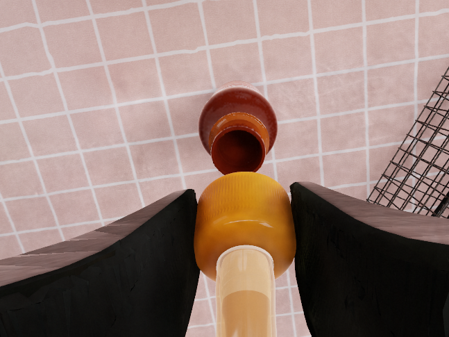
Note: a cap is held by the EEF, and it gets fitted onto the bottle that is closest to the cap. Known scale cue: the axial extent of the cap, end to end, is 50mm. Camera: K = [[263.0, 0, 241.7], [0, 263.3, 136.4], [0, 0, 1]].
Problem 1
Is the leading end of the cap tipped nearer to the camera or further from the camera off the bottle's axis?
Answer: nearer

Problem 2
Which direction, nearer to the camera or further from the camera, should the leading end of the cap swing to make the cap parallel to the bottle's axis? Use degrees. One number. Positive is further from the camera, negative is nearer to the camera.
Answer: 13

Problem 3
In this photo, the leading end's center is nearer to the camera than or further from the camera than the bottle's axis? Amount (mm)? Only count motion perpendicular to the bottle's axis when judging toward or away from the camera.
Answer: further, 10.5 mm

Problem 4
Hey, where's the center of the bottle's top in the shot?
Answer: (238, 153)

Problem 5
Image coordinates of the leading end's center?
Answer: (244, 208)

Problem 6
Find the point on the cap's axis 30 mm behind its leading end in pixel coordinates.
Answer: (248, 293)

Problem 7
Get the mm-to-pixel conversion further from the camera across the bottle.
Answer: 2.1

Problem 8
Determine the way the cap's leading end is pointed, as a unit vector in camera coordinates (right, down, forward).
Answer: [-0.03, -0.46, 0.89]

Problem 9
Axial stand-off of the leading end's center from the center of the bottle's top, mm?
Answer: 30.0 mm

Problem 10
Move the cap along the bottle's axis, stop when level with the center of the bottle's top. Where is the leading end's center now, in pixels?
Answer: (242, 175)

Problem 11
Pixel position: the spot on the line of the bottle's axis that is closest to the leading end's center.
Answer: (238, 180)
